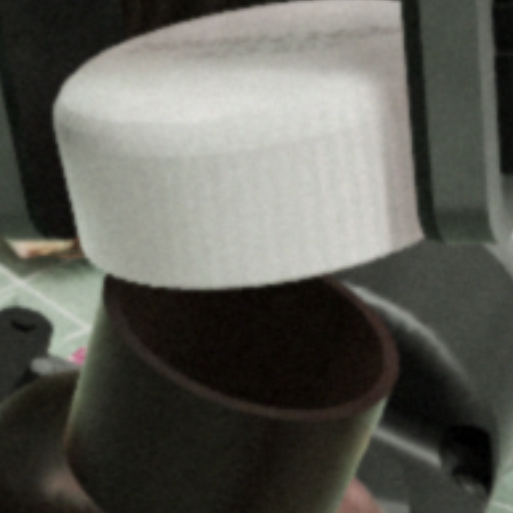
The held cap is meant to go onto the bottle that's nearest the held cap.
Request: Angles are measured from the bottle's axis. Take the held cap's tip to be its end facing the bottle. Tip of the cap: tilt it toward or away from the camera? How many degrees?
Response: Away, 5°

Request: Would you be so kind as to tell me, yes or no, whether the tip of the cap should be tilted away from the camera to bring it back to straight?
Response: Yes

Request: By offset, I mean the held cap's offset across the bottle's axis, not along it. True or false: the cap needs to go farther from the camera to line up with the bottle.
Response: True

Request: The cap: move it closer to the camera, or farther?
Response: Farther

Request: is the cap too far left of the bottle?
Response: yes

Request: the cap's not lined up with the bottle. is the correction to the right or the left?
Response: to the right

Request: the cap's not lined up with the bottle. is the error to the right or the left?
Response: to the left

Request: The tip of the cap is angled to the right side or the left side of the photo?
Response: It is angled to the right side.

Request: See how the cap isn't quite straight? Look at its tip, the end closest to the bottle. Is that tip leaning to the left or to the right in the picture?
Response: Right
